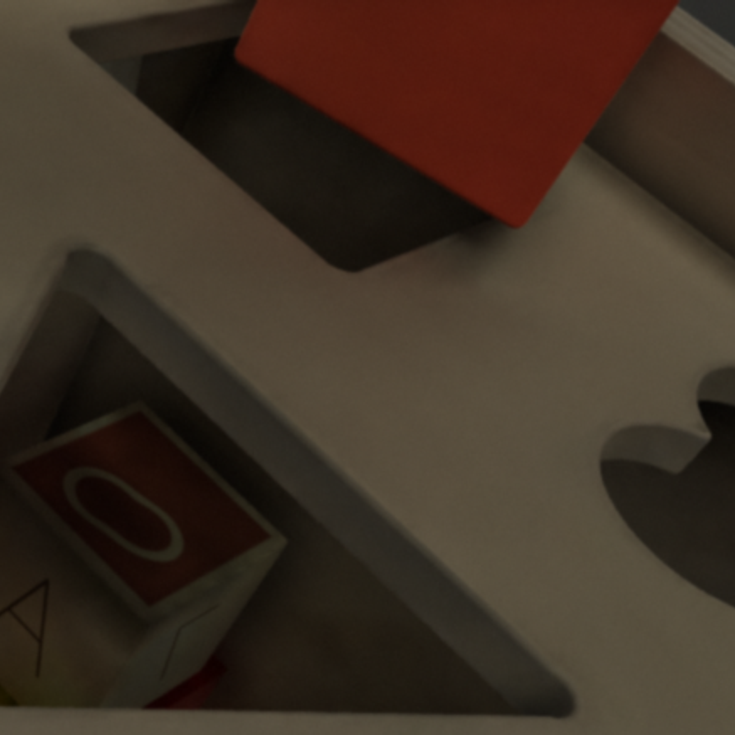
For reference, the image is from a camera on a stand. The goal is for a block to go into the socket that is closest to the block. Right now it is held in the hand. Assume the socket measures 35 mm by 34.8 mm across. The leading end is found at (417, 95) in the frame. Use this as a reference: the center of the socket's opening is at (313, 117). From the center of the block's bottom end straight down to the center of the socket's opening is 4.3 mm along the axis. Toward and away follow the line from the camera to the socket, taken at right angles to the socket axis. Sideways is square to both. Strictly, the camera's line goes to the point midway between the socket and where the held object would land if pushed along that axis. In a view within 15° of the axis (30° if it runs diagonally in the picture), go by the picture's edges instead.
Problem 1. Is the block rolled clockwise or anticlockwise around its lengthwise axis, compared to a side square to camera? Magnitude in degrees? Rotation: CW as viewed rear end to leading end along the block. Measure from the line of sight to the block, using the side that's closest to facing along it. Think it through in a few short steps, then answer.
Across its leading end, its midline runs from (283, 15) to (554, 175)
Square to the camera, that would run from (279, 19) to (556, 170)
So it's rolled about 5° clockwise
Final answer: clockwise, 5 deg
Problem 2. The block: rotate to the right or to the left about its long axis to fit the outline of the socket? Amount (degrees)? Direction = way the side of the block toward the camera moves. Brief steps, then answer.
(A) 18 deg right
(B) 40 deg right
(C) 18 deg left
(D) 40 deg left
Across its leading end, its midline runs from (283, 15) to (554, 175)
Matched to the socket, that would run from (305, 6) to (536, 189)
So it's rolled about 18° to the right
Final answer: C
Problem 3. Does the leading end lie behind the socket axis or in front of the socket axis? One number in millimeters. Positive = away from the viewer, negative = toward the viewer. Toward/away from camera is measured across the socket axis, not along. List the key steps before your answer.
Leading end at (417, 95), socket at (313, 117)
Gap along the axis ≈ 4.3 mm
Pushed straight in, it lands at (393, 136)
Its miss has a component of 20.6 px away from the viewer
Scale that way ≈ 4.72 px/mm
Offset = 20.6 / 4.72 = 4.4 mm
Final answer: 4.4
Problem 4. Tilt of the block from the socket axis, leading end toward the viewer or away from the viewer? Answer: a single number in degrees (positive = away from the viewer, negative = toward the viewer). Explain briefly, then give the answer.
If it were straight, the block would be seen about 68° from end-on
It's seen about 68° from end-on
Its rear end leans 68 - 68 = 0°
Final answer: 0
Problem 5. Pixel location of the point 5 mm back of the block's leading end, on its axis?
(446, 44)
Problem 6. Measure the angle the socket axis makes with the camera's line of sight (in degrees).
66 deg
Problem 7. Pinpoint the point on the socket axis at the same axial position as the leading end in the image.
(336, 73)
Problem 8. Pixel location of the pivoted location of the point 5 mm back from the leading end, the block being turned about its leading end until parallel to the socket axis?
(446, 44)
